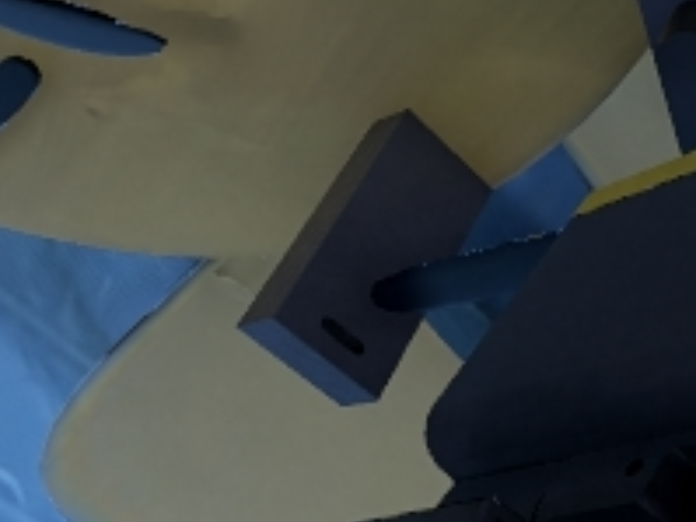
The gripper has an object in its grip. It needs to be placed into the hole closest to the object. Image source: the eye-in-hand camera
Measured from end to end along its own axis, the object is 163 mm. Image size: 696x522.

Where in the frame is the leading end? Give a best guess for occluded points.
(378, 300)

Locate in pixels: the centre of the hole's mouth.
(343, 336)

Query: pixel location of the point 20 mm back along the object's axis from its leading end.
(435, 287)

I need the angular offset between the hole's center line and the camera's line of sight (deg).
34

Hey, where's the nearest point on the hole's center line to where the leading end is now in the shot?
(349, 335)

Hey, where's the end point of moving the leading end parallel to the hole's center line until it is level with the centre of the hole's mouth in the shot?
(372, 302)

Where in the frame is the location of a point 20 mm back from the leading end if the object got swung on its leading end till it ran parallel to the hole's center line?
(434, 287)

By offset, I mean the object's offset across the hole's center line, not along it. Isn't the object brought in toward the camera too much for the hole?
No
